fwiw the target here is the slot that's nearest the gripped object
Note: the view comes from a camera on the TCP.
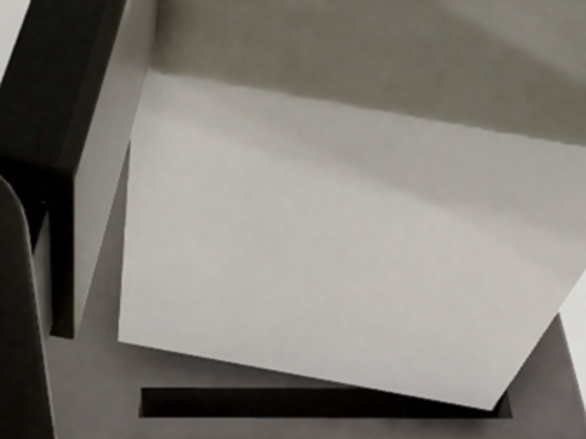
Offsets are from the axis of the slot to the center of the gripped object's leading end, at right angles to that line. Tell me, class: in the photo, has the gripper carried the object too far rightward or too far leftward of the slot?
It has carried it too far leftward.
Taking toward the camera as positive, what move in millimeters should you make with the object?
1 mm
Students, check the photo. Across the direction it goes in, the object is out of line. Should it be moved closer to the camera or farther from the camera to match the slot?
Closer
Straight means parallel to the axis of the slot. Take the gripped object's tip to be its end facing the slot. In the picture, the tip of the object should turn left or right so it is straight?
right
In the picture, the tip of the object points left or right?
left
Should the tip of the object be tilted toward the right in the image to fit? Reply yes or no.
yes
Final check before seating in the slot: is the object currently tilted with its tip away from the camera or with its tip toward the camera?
It is tilted with its tip 7° away from the camera.
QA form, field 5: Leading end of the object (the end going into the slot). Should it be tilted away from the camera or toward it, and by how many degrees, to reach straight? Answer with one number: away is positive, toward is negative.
-7°
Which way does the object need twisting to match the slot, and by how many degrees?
Counterclockwise, 8°
